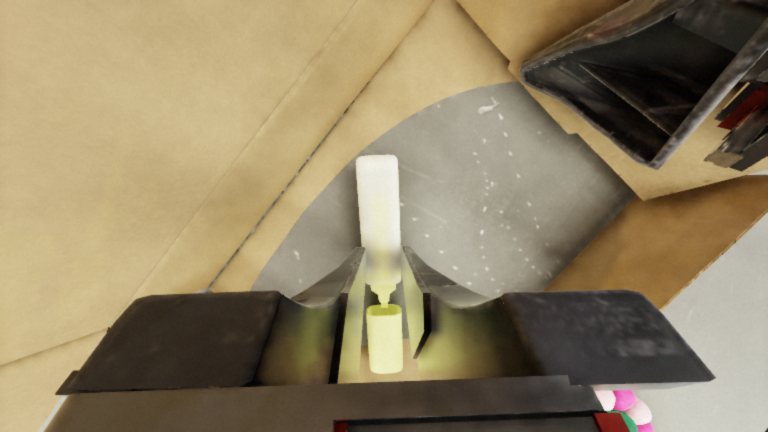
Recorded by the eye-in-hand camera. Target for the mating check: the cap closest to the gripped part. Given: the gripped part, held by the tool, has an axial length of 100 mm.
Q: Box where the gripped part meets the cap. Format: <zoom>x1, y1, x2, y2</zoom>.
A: <zoom>320, 240, 420, 340</zoom>
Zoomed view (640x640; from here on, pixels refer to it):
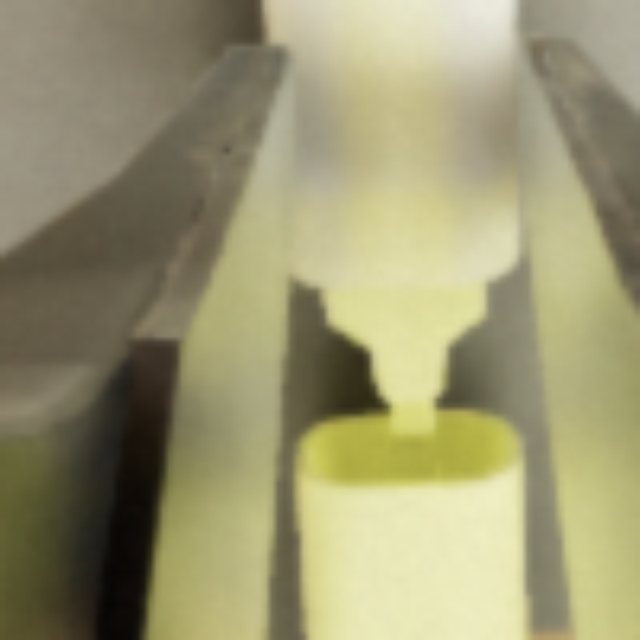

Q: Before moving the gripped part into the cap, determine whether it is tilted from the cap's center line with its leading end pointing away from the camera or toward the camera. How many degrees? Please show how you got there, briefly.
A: If it were straight, the gripped part would be seen about 63° from end-on
It's seen about 50° from end-on
Its rear end leans 63 - 50 = 13° toward the camera, so its leading end points away from the camera
So: Away, 13°
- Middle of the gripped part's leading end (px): [412, 429]
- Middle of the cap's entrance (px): [408, 447]
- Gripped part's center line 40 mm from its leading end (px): [395, 93]
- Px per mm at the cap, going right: 9.5
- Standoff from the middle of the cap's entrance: 2.0 mm
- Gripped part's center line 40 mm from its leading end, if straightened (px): [395, 60]
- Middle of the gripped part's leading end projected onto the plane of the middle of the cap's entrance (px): [413, 447]
